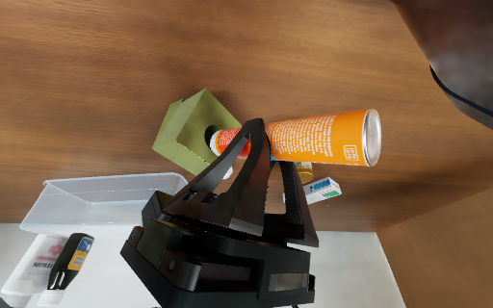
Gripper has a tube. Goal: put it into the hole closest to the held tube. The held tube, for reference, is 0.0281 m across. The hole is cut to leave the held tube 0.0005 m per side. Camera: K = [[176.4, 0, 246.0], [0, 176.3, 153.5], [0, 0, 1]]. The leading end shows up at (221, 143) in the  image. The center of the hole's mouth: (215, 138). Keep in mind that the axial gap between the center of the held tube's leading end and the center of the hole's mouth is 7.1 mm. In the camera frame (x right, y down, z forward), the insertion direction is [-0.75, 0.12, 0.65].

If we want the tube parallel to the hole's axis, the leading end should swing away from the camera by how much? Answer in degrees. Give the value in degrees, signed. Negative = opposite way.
-10
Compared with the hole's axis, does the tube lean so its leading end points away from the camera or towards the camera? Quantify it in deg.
away, 10°
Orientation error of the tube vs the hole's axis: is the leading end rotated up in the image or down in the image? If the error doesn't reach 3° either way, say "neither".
up
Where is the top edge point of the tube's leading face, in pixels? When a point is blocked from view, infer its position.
(218, 130)
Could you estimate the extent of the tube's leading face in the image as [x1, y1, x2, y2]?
[209, 130, 232, 157]
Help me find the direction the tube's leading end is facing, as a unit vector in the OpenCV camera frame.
[-0.66, -0.02, 0.75]
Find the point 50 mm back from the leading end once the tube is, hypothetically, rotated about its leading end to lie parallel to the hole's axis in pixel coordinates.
(260, 134)
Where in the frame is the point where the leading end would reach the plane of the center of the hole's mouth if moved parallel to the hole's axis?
(217, 144)
